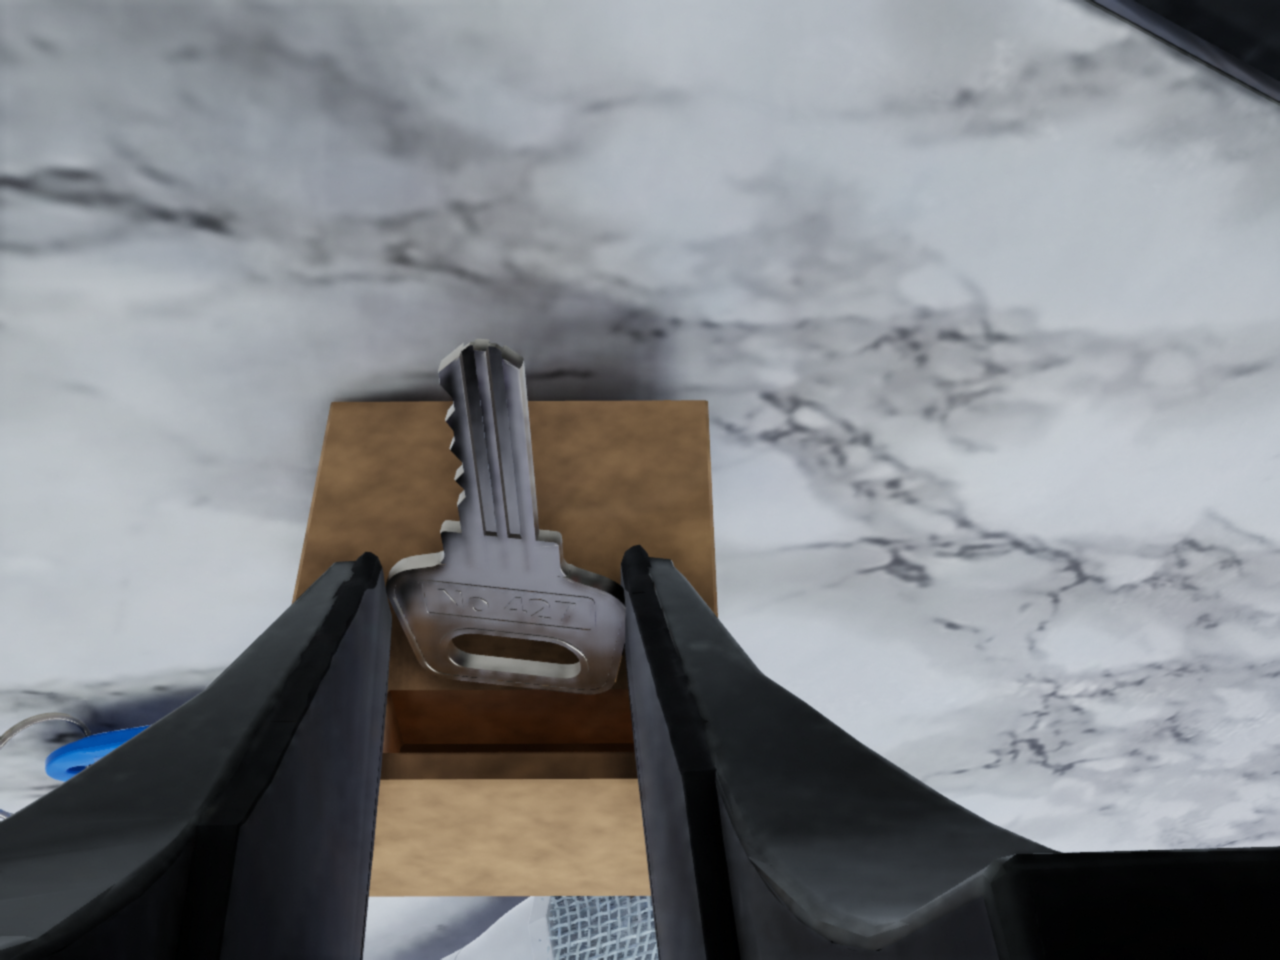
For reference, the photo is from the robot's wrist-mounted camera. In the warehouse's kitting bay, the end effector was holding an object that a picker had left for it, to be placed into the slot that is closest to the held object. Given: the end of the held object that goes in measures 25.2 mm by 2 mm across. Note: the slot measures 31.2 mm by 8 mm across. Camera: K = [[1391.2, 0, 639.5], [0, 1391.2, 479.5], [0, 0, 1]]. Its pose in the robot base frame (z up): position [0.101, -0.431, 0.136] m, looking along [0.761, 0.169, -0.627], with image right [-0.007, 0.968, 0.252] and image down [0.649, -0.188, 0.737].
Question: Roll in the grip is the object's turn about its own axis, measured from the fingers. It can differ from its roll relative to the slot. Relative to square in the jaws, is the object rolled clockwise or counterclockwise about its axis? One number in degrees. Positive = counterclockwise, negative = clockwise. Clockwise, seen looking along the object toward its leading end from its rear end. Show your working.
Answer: Across its leading end, its midline runs from (428, 670) to (610, 691)
Square in the fingers, that would run from (425, 685) to (611, 675)
So it's rolled about 11° clockwise
So: -11

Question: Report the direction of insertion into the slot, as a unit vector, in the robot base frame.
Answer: [1.00, 0.01, 0.00]

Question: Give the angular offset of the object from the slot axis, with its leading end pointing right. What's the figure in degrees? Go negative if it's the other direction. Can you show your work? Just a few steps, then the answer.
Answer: Leading end at (519, 680)
50 mm back along its center line: (478, 356)
If it were straight, that would be at (477, 366)
The difference has a component of 2.6 px right
At about 11.74 px/mm, that's 2.6 / 11.74 = 0.2 mm
Its rear end leans asin(0.2 / 50) = 0° that way
So: 0

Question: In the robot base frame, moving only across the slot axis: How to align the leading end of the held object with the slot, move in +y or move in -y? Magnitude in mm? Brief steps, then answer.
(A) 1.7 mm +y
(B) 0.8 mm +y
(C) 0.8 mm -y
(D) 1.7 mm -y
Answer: Move right ≈ -0.4 mm, along [-0.01, 1.00, 0.09]
Move away from the camera ≈ -4.0 mm, along [0.00, 0.09, -1.00]
y: -0.4 × 1.0 + -4.0 × 0.09 = -0.8 mm
So: C

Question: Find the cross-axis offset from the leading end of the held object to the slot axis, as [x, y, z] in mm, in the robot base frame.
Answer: [0.0, -0.8, 3.9]

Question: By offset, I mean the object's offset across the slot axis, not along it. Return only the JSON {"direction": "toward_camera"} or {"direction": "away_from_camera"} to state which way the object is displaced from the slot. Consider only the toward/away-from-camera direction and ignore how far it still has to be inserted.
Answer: {"direction": "away_from_camera"}

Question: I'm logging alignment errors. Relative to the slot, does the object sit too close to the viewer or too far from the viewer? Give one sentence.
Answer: It sits too far from the viewer.

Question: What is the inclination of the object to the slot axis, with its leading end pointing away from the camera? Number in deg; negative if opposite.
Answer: -1

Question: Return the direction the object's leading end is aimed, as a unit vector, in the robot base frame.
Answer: [1.00, 0.01, 0.02]

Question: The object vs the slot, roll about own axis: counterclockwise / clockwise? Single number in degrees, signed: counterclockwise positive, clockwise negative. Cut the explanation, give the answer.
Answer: -8

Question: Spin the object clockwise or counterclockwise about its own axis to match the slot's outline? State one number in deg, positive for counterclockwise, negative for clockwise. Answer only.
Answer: 8

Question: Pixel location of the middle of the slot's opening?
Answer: (520, 720)

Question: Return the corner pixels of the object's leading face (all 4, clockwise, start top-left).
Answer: (430, 663), (612, 683), (609, 698), (426, 678)

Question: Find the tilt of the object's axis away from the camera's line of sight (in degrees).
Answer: 34°

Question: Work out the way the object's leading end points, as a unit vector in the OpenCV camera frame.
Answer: [0.00, 0.67, 0.75]

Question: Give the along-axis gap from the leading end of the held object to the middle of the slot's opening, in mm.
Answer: 1.9 mm

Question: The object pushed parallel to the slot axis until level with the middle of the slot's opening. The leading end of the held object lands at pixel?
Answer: (520, 689)
